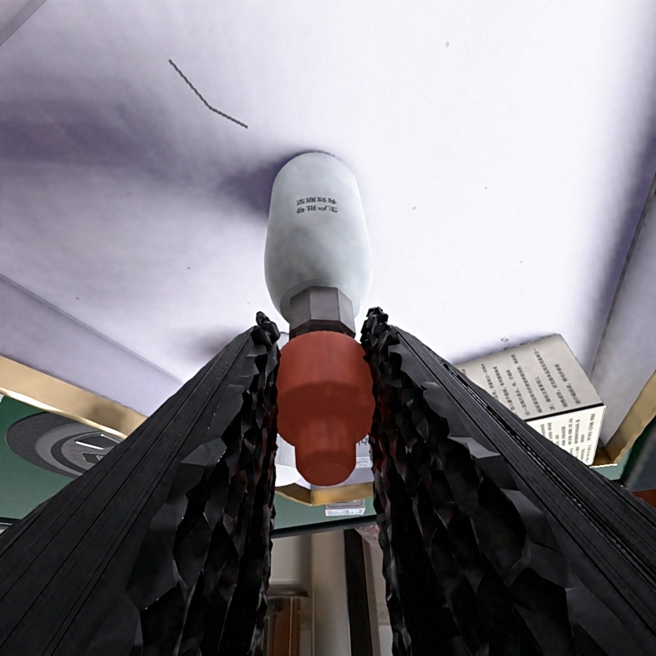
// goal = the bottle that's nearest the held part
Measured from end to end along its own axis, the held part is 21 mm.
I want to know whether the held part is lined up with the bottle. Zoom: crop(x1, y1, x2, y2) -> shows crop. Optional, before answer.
crop(160, 270, 400, 510)
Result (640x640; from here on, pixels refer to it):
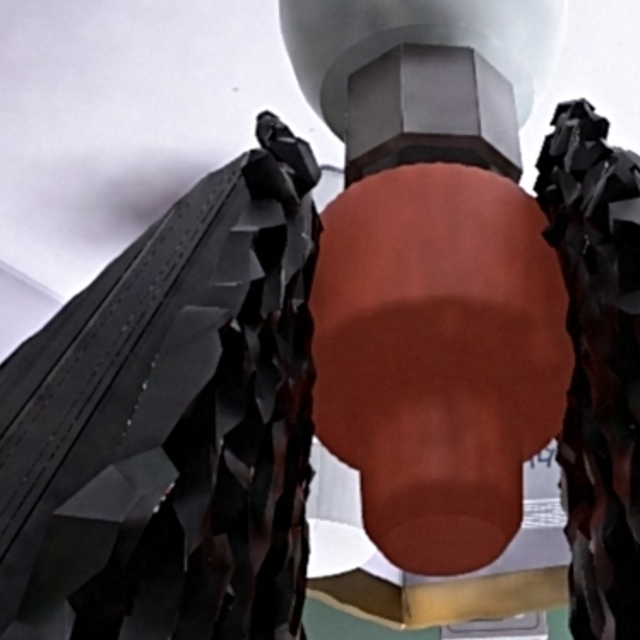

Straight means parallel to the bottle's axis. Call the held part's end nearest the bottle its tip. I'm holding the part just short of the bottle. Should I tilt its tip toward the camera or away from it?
Toward the camera.
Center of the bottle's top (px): (431, 190)
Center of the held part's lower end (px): (433, 263)
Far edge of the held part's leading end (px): (435, 348)
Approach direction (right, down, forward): [-0.03, -0.77, 0.63]
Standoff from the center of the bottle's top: 6.5 mm
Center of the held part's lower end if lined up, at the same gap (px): (432, 261)
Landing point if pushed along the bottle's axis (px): (431, 192)
